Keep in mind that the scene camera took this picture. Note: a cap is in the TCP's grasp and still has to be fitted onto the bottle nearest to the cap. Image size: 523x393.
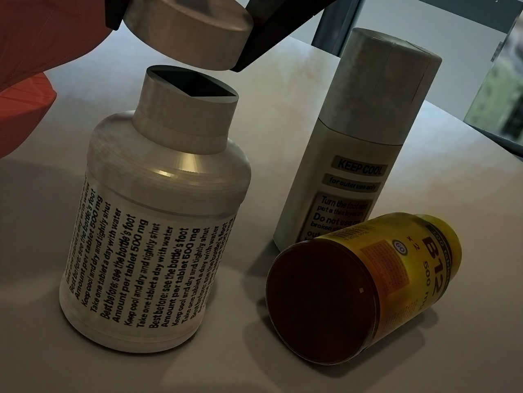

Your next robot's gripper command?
Tilt the cap's top 7° left and 8° away from the camera, pivoting on its leading end. Shift the cap 8 mm right and 7 mm towards the camera. Then push it straight on.
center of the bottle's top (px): [193, 83]
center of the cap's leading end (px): [181, 37]
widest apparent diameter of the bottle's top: 97 px
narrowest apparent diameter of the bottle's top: 27 px
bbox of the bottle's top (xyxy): [146, 64, 239, 103]
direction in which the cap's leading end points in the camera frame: [-0.43, 0.74, 0.52]
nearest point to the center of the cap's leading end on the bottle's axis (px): [203, 49]
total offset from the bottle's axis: 11 mm
